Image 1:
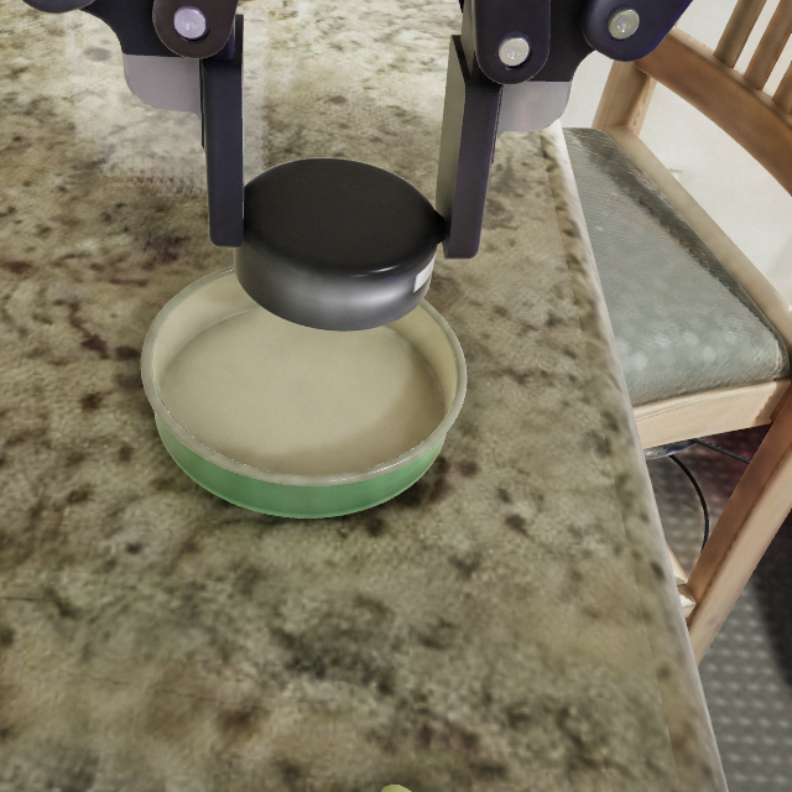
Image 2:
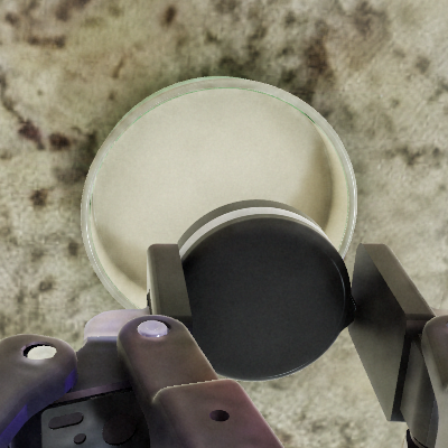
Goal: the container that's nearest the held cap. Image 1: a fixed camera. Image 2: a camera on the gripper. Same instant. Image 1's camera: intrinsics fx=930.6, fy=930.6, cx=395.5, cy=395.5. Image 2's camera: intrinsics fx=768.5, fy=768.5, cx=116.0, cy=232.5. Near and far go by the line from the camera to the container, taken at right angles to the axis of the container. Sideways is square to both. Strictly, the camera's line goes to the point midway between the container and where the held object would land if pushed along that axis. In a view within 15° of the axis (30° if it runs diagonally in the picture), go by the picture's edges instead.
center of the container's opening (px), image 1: (307, 355)
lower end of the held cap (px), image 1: (333, 267)
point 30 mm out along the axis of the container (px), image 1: (315, 249)
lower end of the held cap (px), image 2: (249, 279)
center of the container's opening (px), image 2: (219, 218)
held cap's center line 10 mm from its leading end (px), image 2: (258, 298)
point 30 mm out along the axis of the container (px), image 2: (236, 264)
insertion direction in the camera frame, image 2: [-0.01, -0.38, 0.93]
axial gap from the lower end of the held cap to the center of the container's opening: 29.0 mm
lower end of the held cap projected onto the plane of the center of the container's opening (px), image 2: (231, 232)
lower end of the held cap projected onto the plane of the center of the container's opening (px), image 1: (323, 368)
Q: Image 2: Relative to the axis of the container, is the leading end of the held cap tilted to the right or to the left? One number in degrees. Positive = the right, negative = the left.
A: -0.7
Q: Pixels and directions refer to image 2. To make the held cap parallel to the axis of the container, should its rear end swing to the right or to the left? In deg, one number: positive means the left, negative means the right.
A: 0.7
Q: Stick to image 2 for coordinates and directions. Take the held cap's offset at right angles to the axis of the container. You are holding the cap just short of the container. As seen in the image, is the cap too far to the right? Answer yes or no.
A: Yes
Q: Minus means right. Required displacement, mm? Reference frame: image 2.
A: 1.6 mm
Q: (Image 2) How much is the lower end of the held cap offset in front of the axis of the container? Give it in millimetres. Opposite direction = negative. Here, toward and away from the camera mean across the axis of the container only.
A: -5.3
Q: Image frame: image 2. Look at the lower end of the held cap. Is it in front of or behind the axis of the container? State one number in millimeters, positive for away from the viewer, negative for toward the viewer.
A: 5.3
